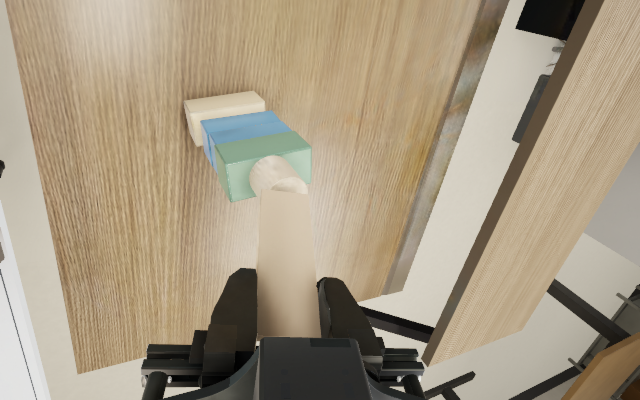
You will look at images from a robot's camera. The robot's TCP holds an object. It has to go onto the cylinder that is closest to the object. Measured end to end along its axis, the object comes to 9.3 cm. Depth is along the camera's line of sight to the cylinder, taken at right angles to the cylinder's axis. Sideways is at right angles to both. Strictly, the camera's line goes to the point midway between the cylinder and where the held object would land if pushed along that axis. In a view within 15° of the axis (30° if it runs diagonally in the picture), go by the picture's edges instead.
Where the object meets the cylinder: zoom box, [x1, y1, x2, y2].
[230, 60, 510, 340]
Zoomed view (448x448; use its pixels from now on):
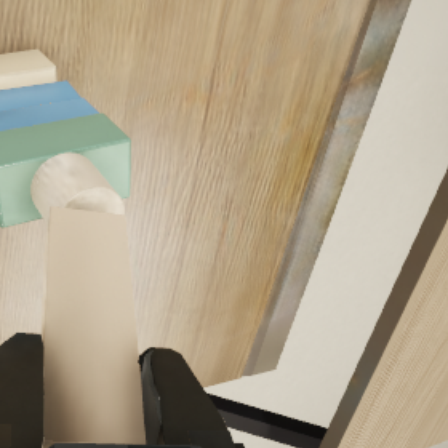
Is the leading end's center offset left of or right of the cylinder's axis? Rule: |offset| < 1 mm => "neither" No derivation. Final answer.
left
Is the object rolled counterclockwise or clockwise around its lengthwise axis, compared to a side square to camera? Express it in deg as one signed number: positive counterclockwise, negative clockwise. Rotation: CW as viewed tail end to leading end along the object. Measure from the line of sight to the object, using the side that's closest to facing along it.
-11
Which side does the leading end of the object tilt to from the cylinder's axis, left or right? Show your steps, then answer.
Leading end at (84, 230)
50 mm back along its center line: (88, 325)
If it were straight, that would be at (144, 314)
The difference has a component of 51.4 px left
At about 3.26 px/mm, that's 51.4 / 3.26 = 15.8 mm
Its tail end leans asin(15.8 / 50) = 18° that way, so its leading end points right
=> right
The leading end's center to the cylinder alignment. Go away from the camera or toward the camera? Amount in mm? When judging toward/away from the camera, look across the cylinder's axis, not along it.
away, 5.6 mm
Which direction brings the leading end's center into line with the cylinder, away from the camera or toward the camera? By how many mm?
away, 5.6 mm
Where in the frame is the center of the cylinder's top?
(92, 221)
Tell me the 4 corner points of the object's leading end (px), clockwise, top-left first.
(50, 205), (125, 214), (116, 254), (44, 247)
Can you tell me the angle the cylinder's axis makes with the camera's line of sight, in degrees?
40°
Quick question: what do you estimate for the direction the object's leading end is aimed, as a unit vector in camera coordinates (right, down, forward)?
[-0.10, -0.57, 0.81]
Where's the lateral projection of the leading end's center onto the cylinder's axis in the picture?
(100, 232)
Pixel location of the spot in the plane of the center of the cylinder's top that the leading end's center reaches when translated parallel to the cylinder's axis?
(76, 219)
